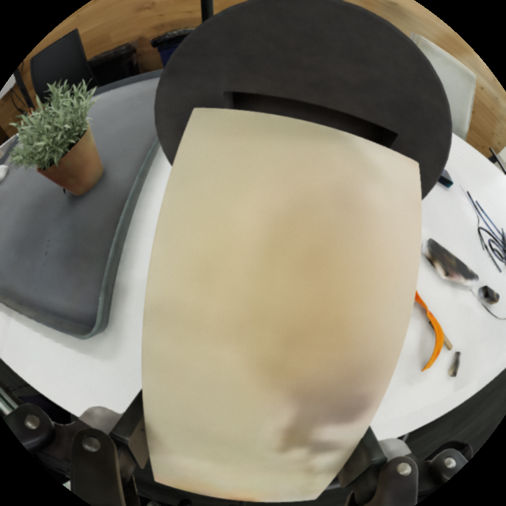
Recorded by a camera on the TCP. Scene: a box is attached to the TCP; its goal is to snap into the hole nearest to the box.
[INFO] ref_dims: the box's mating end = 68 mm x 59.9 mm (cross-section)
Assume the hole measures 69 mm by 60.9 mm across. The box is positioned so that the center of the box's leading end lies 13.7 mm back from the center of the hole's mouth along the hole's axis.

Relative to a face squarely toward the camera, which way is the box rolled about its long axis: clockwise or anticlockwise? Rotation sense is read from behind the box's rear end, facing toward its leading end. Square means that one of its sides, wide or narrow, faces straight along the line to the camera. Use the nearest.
Clockwise
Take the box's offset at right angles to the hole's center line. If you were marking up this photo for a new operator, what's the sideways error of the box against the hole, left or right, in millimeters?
Left, 0.9 mm
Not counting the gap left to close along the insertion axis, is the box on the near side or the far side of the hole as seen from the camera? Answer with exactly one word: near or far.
near
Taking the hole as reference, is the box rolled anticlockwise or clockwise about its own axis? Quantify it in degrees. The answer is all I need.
1° clockwise
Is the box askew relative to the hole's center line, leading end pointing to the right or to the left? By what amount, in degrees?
1° right
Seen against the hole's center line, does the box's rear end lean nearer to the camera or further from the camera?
Further
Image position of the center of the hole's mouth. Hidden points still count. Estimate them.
(300, 161)
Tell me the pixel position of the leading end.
(297, 168)
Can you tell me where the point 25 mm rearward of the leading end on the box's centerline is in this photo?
(288, 230)
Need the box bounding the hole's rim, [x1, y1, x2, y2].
[223, 91, 398, 213]
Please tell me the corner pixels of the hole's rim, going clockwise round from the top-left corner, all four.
(223, 91), (398, 134), (344, 213), (230, 188)
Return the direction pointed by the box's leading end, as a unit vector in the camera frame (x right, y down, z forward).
[0.18, -0.98, 0.04]
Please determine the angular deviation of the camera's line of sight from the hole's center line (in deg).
41
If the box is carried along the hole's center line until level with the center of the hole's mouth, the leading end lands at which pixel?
(299, 148)
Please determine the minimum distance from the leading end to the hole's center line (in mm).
7.9
